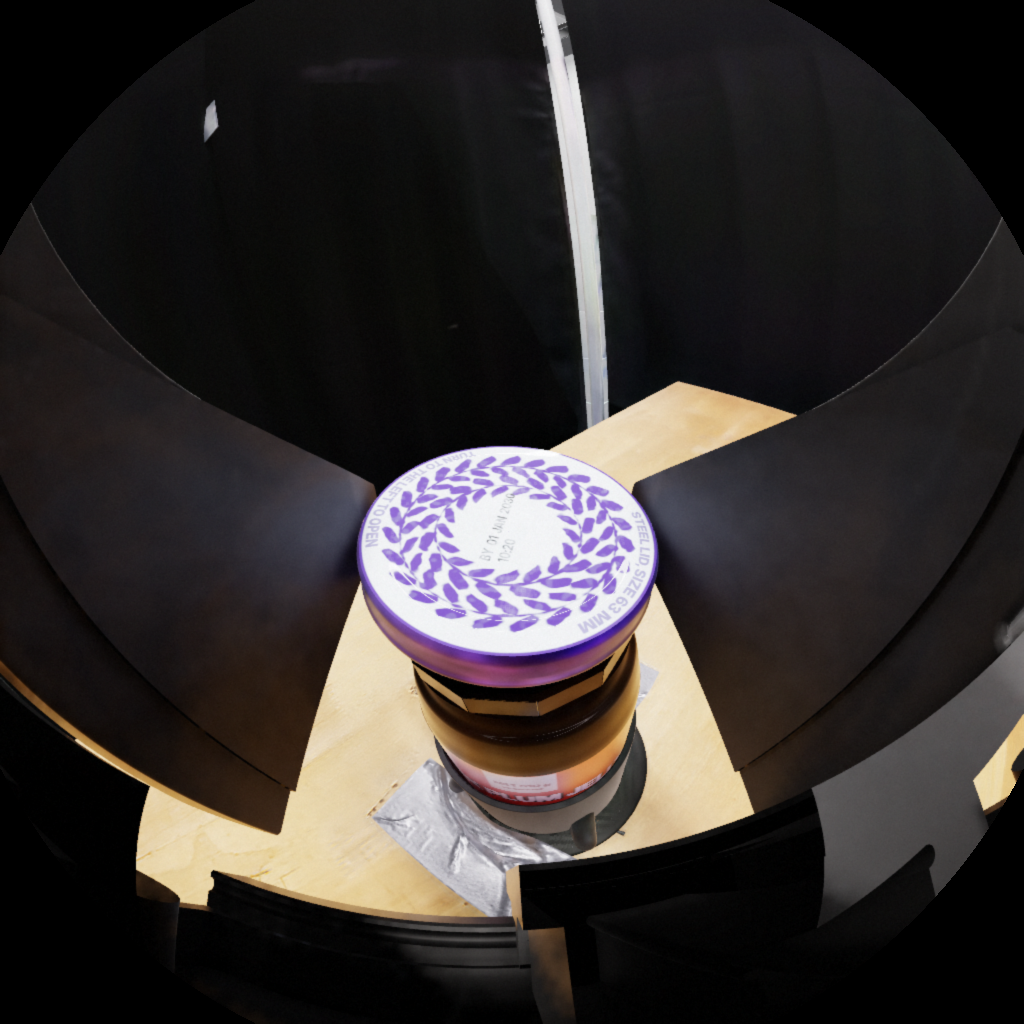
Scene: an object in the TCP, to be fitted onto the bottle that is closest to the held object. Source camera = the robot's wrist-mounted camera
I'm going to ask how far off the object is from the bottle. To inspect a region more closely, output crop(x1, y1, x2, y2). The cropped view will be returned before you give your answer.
crop(360, 460, 800, 900)
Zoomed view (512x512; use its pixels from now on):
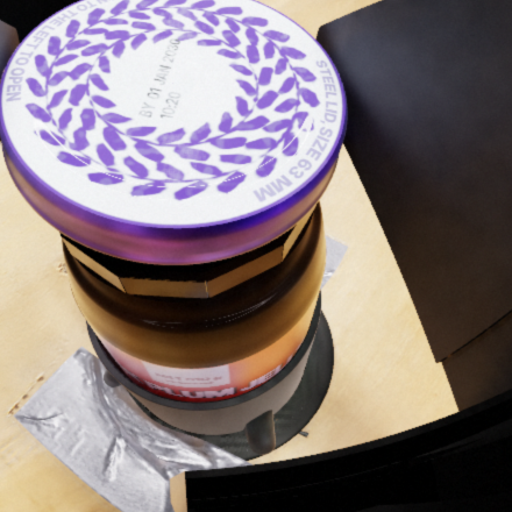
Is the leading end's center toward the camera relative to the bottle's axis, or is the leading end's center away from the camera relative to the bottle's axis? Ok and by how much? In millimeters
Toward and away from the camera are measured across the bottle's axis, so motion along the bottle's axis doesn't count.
0.0 mm
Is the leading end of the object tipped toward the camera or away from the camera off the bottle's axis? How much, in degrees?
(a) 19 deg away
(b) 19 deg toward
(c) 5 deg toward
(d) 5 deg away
d
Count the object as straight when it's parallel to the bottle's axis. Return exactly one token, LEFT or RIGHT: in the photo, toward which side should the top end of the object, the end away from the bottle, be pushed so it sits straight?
LEFT
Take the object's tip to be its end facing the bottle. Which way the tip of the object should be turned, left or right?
It should be turned to the right.
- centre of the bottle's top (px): (179, 159)
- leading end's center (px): (171, 108)
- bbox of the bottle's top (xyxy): [47, 75, 317, 282]
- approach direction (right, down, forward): [0.12, 0.81, 0.58]
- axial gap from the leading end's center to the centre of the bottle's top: 14.9 mm
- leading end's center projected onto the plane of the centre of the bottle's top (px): (180, 159)
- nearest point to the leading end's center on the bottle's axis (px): (171, 108)
